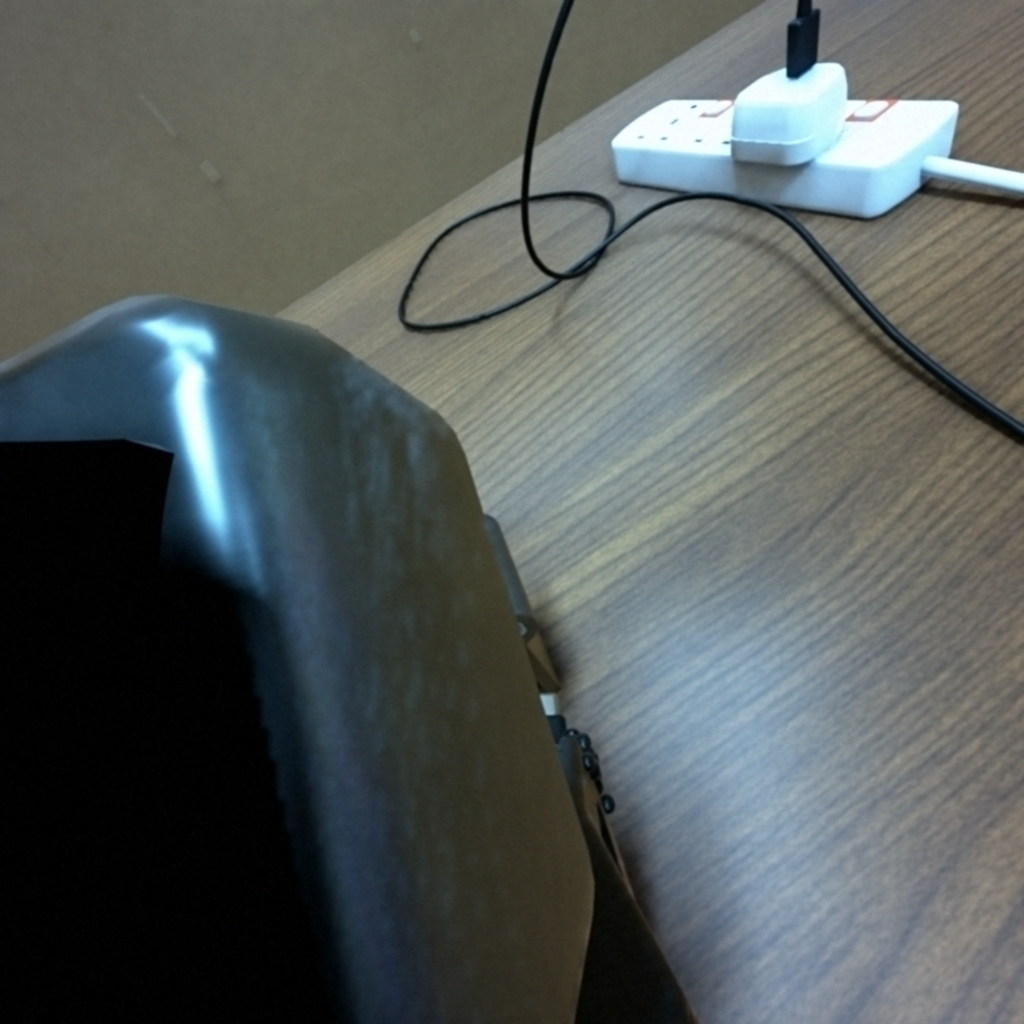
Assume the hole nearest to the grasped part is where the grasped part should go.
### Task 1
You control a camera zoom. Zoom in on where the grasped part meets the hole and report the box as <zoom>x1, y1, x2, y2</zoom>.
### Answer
<zoom>460, 600, 600, 740</zoom>
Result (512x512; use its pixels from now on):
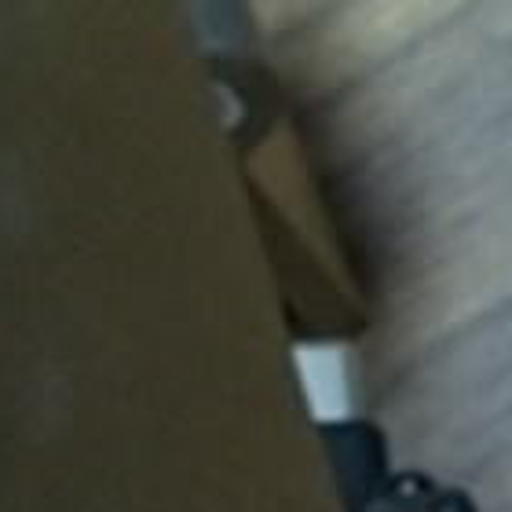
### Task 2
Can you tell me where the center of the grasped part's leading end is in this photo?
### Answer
(301, 345)
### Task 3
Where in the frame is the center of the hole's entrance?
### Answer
(158, 134)
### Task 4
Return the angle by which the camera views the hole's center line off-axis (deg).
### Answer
60 degrees
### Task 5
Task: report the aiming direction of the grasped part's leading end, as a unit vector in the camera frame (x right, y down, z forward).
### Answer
[-0.02, -0.58, 0.82]
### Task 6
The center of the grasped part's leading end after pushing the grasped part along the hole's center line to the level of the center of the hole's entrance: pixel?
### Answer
(229, 144)
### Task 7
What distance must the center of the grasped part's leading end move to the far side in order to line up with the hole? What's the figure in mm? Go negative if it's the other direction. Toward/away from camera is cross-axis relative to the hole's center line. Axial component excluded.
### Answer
-5
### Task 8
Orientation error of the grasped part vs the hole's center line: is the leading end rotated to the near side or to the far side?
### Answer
Far side
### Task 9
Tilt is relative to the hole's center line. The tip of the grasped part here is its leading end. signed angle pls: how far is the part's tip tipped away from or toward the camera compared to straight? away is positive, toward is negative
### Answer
+13°
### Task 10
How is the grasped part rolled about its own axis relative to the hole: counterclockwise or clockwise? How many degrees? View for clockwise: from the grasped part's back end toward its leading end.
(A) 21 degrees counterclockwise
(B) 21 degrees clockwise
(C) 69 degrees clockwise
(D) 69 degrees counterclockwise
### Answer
B
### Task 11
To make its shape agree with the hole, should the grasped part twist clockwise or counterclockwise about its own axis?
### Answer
Counterclockwise
